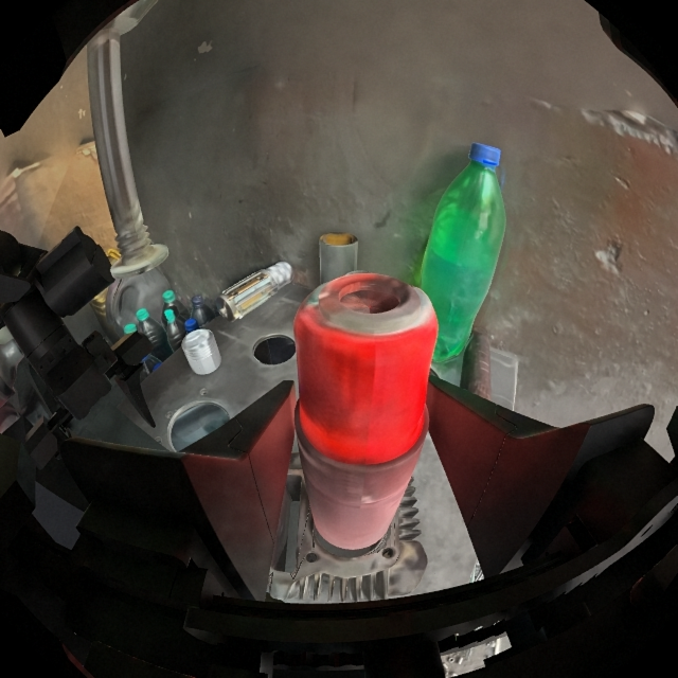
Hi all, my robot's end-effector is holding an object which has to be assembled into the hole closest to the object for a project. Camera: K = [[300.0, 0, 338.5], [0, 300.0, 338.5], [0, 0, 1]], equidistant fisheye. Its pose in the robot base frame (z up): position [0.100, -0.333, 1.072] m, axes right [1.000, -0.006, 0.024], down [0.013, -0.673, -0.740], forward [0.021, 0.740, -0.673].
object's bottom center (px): x=352, y=513
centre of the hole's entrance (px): x=349, y=524
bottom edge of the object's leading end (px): x=353, y=549
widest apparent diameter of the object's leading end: 78 px
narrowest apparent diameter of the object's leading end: 68 px
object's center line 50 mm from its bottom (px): x=356, y=475
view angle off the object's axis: 21°
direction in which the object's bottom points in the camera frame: [0.00, 0.81, 0.58]
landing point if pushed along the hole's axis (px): x=349, y=524
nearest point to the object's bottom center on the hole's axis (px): x=352, y=513
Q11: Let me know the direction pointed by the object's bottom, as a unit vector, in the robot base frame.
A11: [0.02, -0.12, -0.99]
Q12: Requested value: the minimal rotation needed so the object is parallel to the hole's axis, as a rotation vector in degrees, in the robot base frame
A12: [7, 1, 0]
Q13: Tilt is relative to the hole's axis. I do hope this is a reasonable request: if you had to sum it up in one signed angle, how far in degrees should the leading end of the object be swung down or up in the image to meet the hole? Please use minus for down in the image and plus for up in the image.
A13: +7°
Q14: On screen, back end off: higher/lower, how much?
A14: Higher, 7°
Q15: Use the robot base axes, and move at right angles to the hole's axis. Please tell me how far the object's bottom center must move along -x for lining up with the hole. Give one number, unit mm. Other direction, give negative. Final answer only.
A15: 0.0
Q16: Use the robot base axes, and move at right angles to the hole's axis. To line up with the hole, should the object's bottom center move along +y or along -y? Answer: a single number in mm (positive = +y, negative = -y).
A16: -0.2
